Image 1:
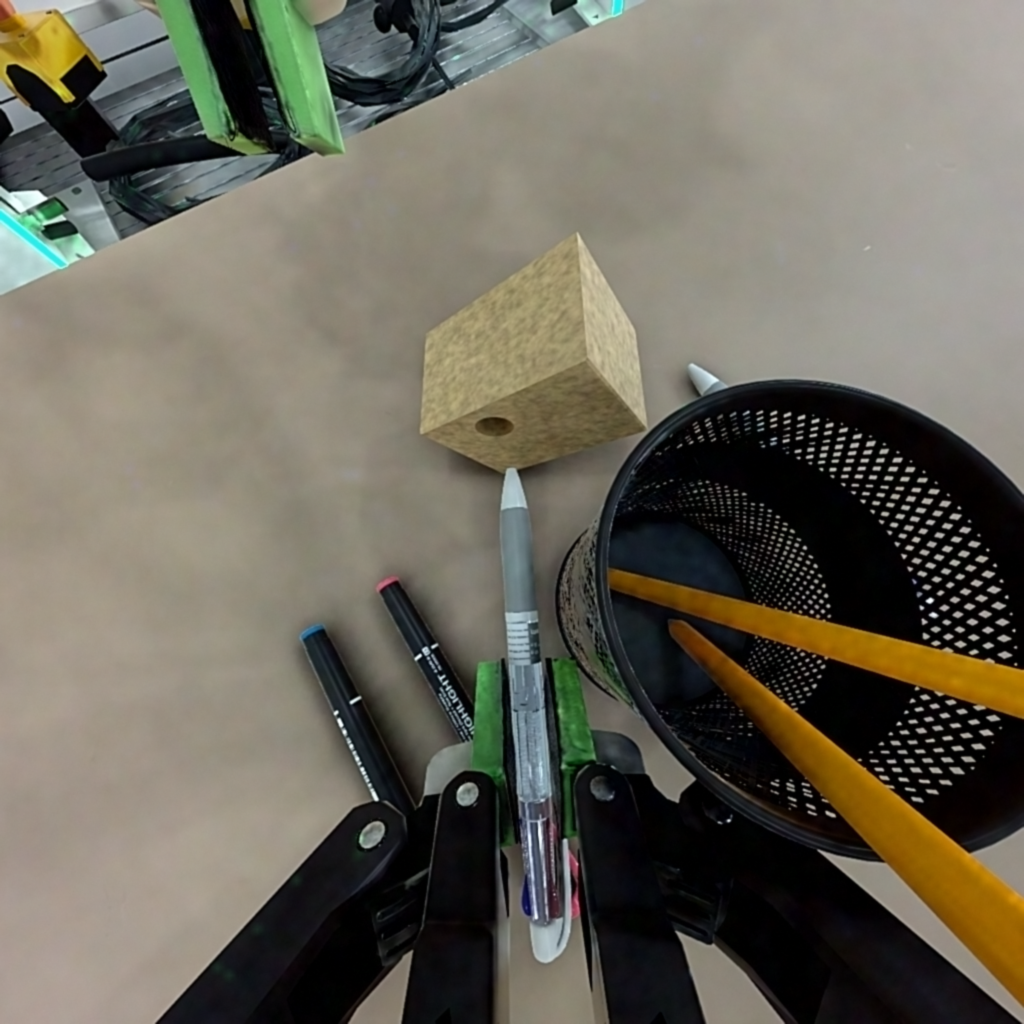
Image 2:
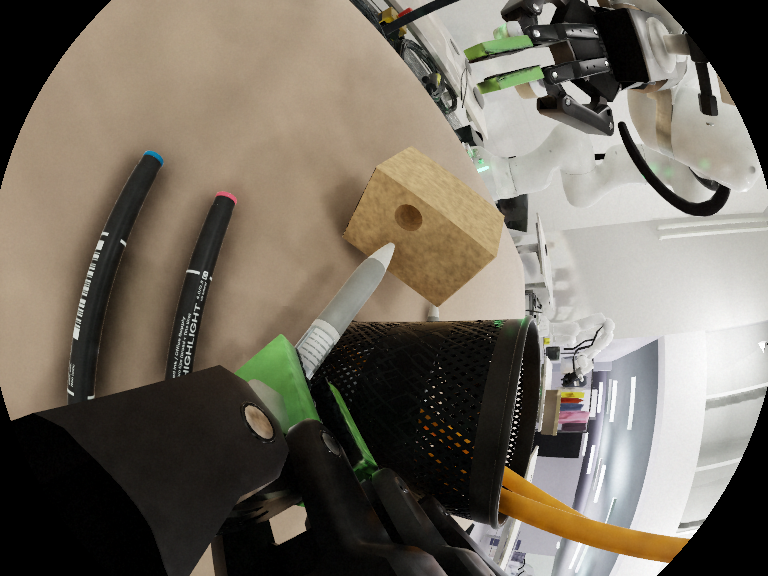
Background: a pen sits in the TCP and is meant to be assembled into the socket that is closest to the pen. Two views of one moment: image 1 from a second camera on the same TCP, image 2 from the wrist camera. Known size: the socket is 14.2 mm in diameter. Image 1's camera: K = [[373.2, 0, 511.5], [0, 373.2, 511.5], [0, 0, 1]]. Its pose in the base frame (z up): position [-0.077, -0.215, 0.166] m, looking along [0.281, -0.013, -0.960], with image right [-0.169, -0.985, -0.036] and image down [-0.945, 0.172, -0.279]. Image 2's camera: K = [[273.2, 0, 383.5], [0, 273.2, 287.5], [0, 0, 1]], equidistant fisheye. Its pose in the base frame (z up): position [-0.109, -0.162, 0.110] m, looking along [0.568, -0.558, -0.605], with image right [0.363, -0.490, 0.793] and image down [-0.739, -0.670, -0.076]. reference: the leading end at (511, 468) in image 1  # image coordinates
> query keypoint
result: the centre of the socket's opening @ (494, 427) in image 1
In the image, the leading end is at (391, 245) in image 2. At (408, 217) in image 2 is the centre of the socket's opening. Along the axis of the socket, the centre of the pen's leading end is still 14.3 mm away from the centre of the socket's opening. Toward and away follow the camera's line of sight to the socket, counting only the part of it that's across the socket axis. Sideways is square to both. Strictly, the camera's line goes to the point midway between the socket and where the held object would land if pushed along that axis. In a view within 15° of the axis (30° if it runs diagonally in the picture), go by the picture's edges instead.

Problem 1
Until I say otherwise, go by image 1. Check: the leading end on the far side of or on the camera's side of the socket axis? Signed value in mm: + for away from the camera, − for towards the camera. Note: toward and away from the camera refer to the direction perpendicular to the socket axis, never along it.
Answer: 4.9
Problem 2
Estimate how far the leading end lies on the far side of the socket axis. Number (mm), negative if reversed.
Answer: 4.9
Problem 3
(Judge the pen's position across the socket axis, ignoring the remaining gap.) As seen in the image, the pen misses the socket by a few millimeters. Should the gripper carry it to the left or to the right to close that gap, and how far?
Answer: To the left, 6.0 mm
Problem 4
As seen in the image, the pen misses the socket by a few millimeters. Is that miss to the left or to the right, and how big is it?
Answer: To the right, 6.0 mm
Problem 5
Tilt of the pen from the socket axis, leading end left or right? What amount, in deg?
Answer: Left, 3°
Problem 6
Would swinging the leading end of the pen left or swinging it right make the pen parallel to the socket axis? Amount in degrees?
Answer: Right, 3°
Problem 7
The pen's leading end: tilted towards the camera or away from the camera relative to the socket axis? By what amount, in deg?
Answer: Towards, 4°
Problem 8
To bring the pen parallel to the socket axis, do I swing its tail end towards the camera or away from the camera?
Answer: Towards
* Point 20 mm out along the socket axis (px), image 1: (494, 478)
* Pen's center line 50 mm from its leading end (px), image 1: (520, 610)
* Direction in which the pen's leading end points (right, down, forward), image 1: [-0.06, -0.97, 0.22]
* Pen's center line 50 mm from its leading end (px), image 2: (327, 328)
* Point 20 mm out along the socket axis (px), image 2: (390, 238)
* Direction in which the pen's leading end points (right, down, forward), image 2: [0.46, -0.67, 0.59]
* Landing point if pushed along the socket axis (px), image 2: (403, 230)
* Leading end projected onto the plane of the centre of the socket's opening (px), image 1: (510, 433)
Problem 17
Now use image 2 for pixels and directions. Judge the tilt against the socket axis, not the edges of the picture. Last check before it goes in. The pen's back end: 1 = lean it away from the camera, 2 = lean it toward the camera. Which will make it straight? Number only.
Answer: 2
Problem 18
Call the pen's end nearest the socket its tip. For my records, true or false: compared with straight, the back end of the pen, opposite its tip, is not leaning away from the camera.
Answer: False
